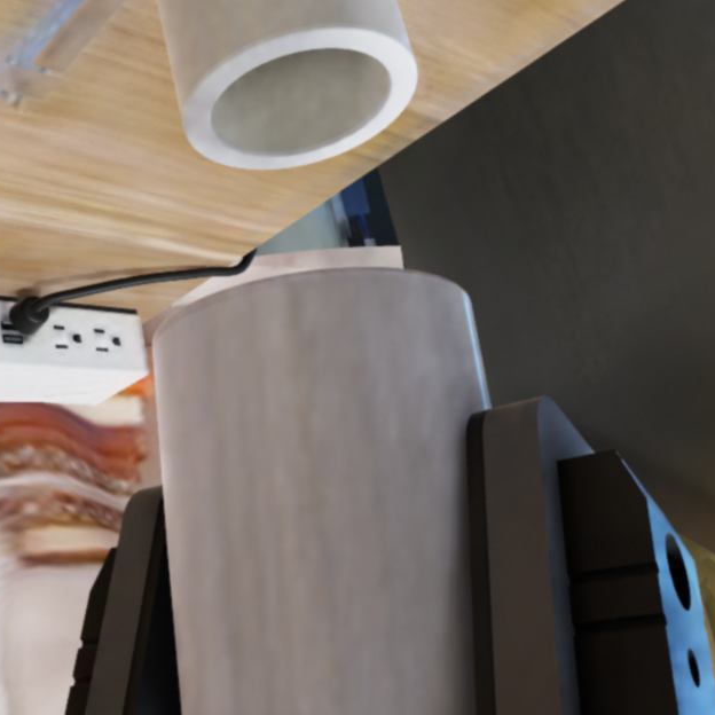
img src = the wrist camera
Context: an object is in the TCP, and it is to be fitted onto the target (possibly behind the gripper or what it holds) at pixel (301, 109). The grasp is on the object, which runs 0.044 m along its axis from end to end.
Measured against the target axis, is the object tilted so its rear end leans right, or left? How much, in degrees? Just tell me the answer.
left, 6°

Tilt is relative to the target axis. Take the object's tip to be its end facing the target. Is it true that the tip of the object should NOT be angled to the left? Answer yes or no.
no

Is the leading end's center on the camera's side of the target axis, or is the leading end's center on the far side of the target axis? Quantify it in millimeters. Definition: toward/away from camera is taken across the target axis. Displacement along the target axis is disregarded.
far side, 2 mm

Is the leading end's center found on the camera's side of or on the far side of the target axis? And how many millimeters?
far side, 2 mm

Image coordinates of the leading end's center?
[310, 327]

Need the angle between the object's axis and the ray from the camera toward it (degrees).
72°

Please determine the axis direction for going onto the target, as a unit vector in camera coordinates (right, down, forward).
[-0.21, -0.93, 0.31]

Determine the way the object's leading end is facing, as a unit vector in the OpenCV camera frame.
[-0.11, -0.95, 0.30]

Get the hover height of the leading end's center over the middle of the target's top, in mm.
25 mm

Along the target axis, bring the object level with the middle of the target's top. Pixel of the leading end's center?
[262, 128]

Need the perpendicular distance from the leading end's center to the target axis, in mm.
5 mm
